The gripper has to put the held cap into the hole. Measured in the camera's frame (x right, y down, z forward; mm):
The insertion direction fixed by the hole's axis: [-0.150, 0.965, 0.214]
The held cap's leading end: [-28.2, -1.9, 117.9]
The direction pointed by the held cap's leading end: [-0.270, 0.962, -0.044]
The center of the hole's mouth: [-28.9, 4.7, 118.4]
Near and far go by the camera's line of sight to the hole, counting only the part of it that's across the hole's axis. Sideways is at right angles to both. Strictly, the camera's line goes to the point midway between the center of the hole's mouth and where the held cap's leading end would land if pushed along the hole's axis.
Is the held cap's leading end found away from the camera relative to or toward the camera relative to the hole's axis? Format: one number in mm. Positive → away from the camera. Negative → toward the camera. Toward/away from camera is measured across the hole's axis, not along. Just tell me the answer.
+0.9
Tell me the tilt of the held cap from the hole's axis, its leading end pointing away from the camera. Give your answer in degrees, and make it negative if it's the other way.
-13
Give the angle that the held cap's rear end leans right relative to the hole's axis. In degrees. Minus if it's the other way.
+10
